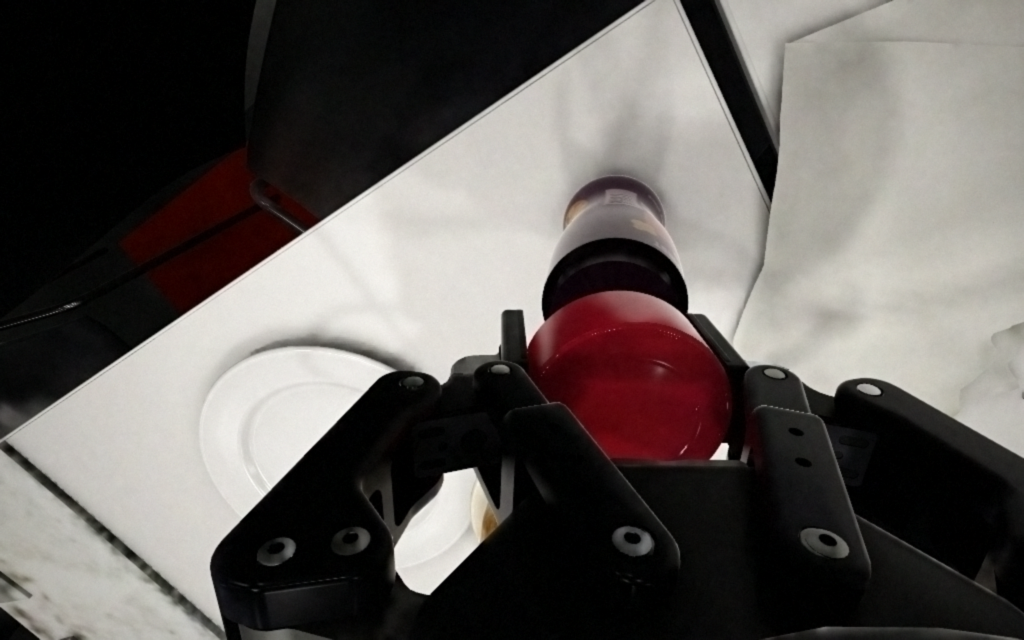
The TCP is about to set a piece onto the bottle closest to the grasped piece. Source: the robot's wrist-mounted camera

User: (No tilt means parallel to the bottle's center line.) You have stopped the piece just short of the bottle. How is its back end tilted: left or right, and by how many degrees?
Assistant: Right, 10.0°

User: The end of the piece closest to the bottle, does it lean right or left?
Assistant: It leans left.

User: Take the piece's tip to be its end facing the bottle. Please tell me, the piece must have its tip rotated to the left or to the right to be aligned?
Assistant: To the right.

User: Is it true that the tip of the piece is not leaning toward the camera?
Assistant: Yes

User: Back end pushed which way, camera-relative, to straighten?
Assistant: Away from the camera.
